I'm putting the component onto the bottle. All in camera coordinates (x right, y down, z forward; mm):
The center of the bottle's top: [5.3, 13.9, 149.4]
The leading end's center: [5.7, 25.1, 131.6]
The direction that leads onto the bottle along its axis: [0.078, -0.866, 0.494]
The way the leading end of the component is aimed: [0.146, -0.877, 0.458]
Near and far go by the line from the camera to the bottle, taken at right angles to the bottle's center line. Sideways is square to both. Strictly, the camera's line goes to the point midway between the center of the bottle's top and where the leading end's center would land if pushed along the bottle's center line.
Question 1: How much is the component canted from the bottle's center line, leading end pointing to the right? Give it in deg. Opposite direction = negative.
4
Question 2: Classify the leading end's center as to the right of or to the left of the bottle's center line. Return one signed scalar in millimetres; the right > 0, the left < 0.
2
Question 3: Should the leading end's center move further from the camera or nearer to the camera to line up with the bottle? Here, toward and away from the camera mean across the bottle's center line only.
further
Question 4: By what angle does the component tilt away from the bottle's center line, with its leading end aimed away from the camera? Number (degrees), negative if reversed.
-2
